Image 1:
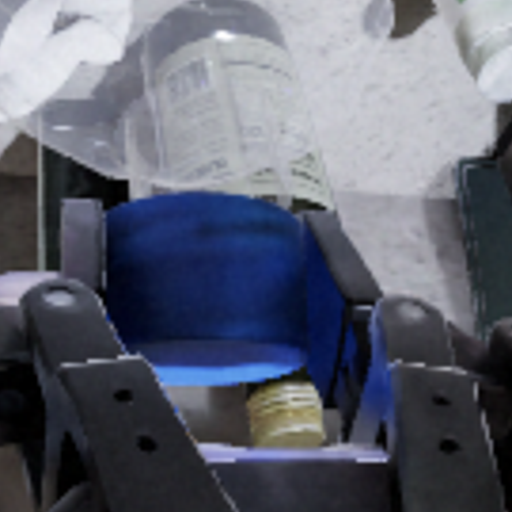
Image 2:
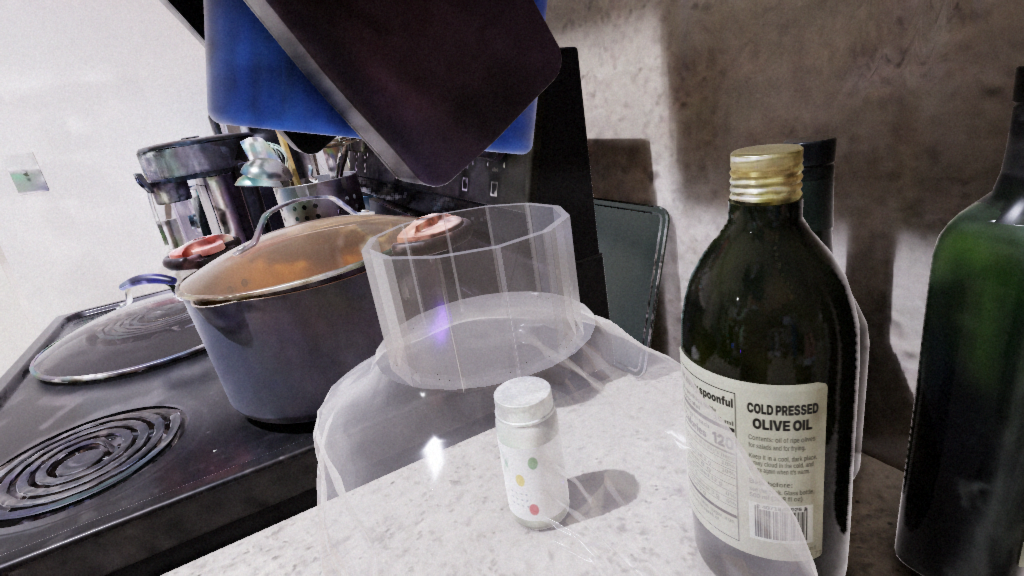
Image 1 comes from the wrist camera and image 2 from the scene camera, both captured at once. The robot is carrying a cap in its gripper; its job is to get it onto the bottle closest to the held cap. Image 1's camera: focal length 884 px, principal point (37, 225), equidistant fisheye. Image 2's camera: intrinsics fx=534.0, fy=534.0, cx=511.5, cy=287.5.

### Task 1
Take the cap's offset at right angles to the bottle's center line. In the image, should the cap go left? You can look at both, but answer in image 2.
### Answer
No

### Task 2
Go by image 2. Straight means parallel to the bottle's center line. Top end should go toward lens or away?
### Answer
toward

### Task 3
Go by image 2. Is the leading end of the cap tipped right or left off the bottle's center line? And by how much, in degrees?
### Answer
Left, 15°

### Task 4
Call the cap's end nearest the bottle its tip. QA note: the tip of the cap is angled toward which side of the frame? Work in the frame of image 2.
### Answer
Left

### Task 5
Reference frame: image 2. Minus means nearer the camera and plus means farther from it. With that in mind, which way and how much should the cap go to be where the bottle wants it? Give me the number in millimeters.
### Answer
+13.6 mm
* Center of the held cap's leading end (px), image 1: (195, 231)
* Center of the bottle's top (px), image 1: (213, 205)
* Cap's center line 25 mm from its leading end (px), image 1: (196, 358)
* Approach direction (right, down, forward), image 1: [-0.02, -0.81, 0.58]
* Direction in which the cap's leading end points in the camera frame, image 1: [0.05, -0.93, 0.35]
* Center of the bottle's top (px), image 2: (465, 227)
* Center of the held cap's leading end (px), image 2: (381, 140)
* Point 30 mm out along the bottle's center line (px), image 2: (431, 42)
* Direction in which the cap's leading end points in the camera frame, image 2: [-0.10, 0.96, 0.24]
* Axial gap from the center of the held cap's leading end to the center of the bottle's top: 17.1 mm
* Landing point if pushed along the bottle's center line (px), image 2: (407, 257)
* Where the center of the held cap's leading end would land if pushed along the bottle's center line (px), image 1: (185, 163)
